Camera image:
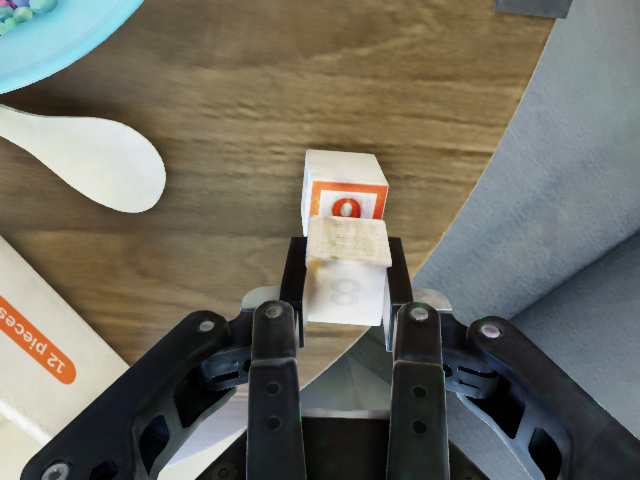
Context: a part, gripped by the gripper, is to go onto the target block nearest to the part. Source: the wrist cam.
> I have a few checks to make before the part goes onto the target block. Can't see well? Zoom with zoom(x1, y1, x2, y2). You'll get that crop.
zoom(260, 140, 450, 330)
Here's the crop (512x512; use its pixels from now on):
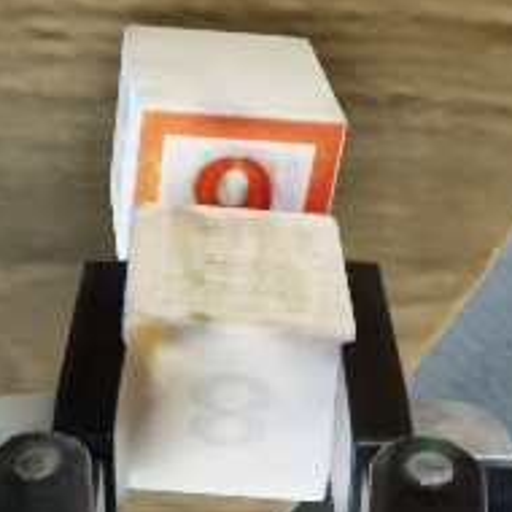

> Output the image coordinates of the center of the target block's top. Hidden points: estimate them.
(230, 206)

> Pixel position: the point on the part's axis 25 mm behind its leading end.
(227, 397)

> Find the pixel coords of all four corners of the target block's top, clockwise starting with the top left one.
(137, 105), (350, 119), (314, 297), (119, 288)

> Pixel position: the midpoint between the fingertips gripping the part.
(229, 314)

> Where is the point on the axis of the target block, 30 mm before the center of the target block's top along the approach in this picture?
(259, 326)

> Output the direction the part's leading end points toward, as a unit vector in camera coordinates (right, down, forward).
[0.03, -0.55, 0.83]

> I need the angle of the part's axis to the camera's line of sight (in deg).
34 degrees

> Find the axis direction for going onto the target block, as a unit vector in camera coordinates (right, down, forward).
[-0.07, -0.54, 0.84]

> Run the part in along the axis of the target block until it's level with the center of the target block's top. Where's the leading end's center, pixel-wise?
(223, 276)

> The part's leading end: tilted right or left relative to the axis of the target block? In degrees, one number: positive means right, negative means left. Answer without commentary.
6

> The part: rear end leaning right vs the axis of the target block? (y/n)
No

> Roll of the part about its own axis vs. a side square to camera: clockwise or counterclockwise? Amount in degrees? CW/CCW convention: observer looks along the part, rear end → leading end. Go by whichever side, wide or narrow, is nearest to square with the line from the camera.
Clockwise, 6 degrees

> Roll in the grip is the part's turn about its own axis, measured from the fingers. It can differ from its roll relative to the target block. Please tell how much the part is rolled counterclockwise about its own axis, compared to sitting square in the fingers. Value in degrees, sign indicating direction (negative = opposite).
-5

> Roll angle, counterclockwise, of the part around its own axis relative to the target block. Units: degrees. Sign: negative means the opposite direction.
2

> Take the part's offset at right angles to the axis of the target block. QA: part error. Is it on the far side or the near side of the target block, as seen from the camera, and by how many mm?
Far side, 11.5 mm

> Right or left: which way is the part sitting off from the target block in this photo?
left

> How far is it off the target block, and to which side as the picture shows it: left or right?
3.3 mm to the left
